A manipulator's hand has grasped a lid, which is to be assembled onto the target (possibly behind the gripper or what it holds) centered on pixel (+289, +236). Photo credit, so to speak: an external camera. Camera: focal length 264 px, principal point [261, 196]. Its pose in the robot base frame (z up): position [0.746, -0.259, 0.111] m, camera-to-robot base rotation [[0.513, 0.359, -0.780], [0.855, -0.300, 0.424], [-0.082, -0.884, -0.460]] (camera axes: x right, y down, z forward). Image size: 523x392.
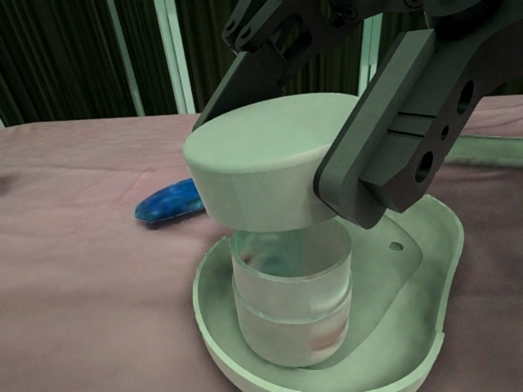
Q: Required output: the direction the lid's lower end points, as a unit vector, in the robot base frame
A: [-0.01, 0.15, -0.99]
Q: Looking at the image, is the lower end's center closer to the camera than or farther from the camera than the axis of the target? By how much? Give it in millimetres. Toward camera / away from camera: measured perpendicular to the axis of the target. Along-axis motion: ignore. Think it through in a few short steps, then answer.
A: Lower end at [283, 176], target at [289, 236]
Gap along the axis ≈ 25.9 mm
Pushed straight on, it lands at [286, 239]
Its miss has a component of 2.8 px closer to the camera
Scale that way ≈ 1.61 px/mm
Offset = 2.8 / 1.61 = 1.7 mm
=> closer, 1.7 mm
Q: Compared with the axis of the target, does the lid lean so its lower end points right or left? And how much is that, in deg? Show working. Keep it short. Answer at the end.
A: Lower end at [283, 176]
10 mm back along its center line: [278, 148]
If it were straight, that would be at [282, 147]
The difference has a component of 3.9 px left
At about 3.22 px/mm, that's 3.9 / 3.22 = 1.2 mm
Its top leans asin(1.2 / 10) = 7° that way, so its lower end points right
=> right, 7°
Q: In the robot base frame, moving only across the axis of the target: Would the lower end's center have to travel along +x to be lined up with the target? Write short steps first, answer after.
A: Move right ≈ 1.0 mm, along [0.57, 0.82, 0.00]
Move farther from the camera ≈ 1.8 mm, along [-0.82, 0.57, 0.00]
x: 1.0 × 0.57 + 1.8 × -0.82 = -0.9 mm
=> no
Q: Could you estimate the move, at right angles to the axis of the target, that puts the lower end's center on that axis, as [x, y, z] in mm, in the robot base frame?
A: [-0.9, 1.8, 0.0]
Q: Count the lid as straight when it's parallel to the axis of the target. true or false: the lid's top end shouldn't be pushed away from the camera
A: false
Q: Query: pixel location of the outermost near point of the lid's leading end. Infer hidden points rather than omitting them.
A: [287, 232]
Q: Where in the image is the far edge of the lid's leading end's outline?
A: [281, 144]
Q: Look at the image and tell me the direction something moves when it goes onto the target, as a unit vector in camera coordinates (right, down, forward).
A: [0.08, 0.88, 0.46]
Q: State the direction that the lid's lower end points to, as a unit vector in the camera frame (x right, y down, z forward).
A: [0.21, 0.82, 0.53]
